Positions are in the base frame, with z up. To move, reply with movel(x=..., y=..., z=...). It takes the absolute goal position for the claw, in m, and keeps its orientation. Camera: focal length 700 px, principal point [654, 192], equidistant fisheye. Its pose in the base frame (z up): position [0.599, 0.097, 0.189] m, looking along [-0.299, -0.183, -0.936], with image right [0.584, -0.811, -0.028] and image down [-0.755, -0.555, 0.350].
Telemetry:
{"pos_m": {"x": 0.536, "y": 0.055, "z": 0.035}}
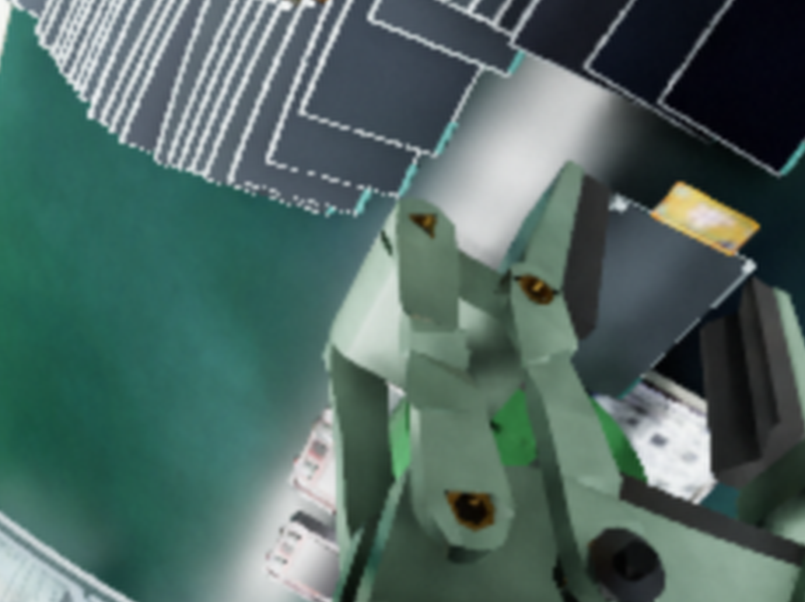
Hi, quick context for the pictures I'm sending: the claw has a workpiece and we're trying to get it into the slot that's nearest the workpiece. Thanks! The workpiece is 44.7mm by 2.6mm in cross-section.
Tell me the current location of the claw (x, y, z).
{"x": 0.536, "y": 0.055, "z": 0.035}
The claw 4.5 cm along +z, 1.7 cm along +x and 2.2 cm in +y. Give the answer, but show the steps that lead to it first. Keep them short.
Now at {"x": 0.536, "y": 0.055, "z": 0.035}
Move by {"x": 0.017, "y": 0.022, "z": 0.045}
x: 0.536 + 0.017 = 0.553
y: 0.055 + 0.022 = 0.077
z: 0.035 + 0.045 = 0.080
Final answer: movel(x=0.553, y=0.077, z=0.080)
